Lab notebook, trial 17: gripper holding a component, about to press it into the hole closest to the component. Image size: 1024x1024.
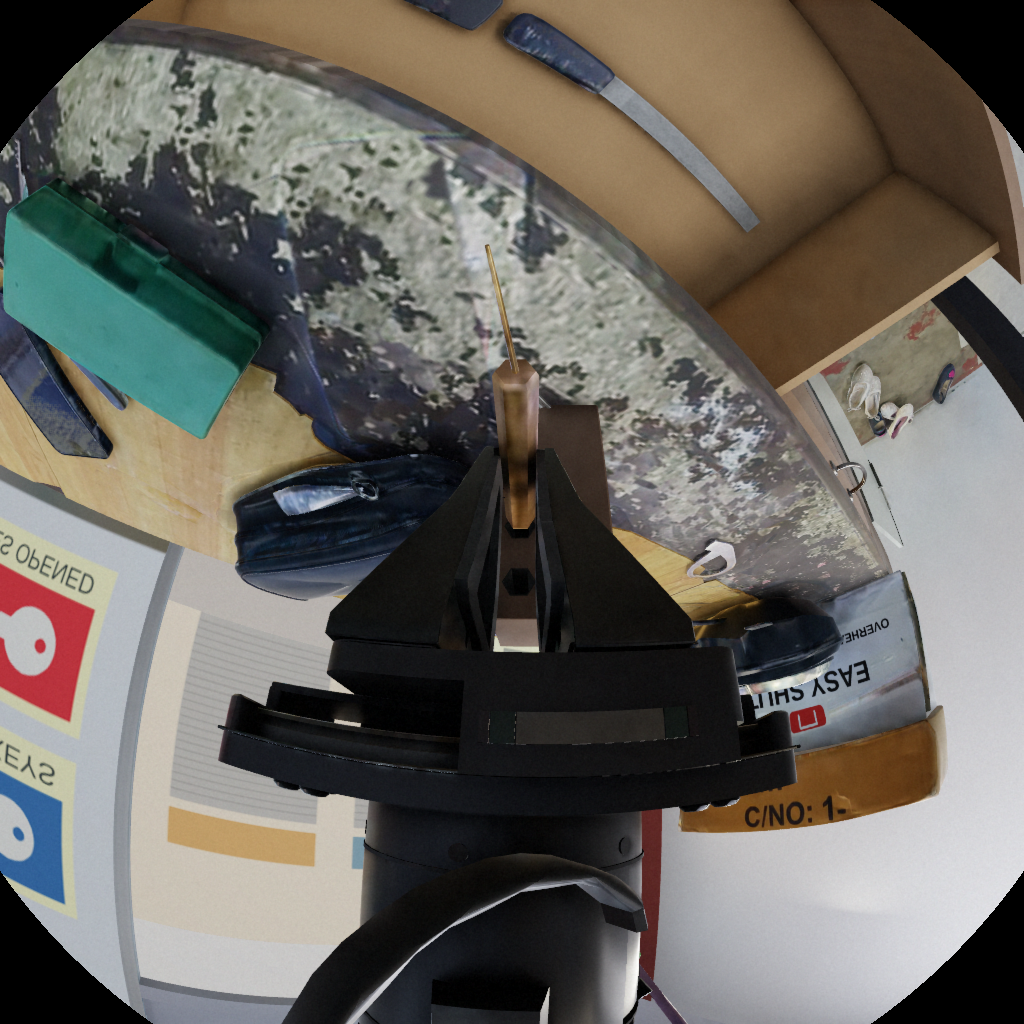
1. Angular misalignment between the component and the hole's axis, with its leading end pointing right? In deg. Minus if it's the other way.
-1
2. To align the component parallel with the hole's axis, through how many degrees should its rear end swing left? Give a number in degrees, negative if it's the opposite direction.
1
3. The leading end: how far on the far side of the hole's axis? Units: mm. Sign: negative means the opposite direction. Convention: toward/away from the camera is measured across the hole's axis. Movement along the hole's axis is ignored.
-2.4
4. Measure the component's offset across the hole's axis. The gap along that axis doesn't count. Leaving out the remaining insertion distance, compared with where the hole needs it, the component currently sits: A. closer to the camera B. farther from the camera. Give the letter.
A
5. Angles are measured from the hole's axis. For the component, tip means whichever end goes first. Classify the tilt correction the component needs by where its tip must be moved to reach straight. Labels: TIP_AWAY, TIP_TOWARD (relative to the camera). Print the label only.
TIP_TOWARD
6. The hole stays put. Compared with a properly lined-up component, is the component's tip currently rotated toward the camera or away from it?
The tip is rotated 5° away from the camera.
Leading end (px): (520, 518)
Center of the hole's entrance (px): (520, 526)
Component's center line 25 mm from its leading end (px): (519, 486)
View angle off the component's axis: 26 deg
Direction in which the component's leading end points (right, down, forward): [0.04, 0.45, 0.89]
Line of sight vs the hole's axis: 30 deg
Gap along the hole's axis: 9.9 mm
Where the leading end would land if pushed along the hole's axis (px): (521, 531)
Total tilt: 5 deg
